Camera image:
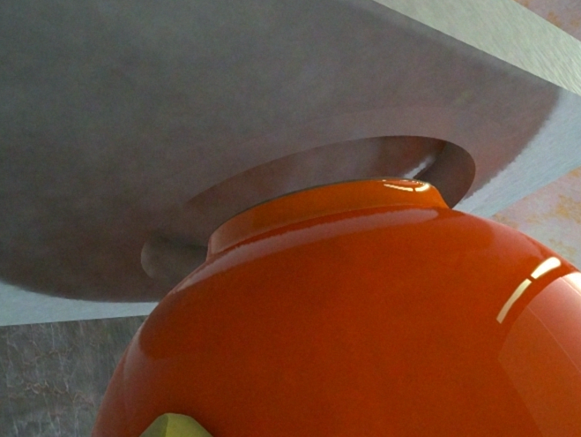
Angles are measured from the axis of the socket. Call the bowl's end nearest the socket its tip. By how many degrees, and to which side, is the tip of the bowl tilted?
5° to the right

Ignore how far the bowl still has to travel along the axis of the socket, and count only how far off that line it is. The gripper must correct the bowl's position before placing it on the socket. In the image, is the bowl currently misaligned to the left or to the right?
To the right

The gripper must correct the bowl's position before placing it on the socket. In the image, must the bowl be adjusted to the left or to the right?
To the left

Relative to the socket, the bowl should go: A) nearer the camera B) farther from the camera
B

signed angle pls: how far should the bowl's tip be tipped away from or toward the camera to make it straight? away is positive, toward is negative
+4°

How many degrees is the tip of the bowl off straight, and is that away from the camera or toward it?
4°, toward the camera

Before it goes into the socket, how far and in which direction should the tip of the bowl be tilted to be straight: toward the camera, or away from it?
4° away from the camera
